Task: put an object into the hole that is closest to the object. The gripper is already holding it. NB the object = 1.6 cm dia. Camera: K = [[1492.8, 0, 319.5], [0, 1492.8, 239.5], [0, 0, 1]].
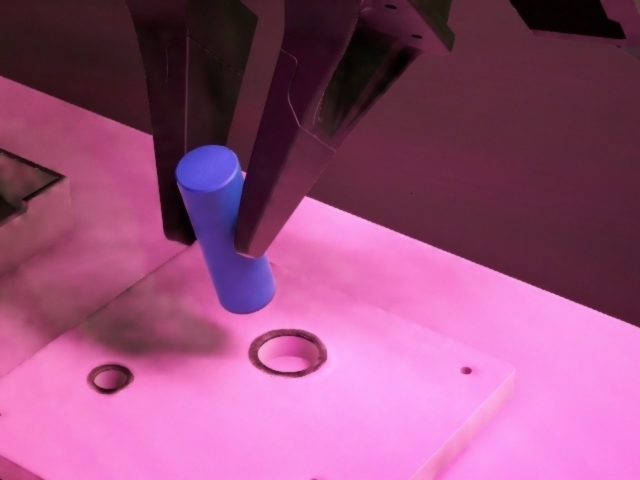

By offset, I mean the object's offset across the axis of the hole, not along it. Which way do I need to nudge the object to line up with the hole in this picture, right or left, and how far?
Right, 11 mm

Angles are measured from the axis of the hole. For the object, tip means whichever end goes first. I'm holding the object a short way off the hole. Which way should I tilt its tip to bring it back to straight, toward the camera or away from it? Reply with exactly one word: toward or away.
toward

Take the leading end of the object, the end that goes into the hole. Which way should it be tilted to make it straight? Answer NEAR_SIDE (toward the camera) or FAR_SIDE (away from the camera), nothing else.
NEAR_SIDE

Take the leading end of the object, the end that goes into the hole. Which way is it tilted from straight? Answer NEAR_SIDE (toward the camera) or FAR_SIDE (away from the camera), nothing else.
FAR_SIDE

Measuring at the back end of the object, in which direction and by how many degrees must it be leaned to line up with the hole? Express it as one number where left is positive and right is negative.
-11.1°

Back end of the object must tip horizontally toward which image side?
Right

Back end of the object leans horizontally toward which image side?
Left
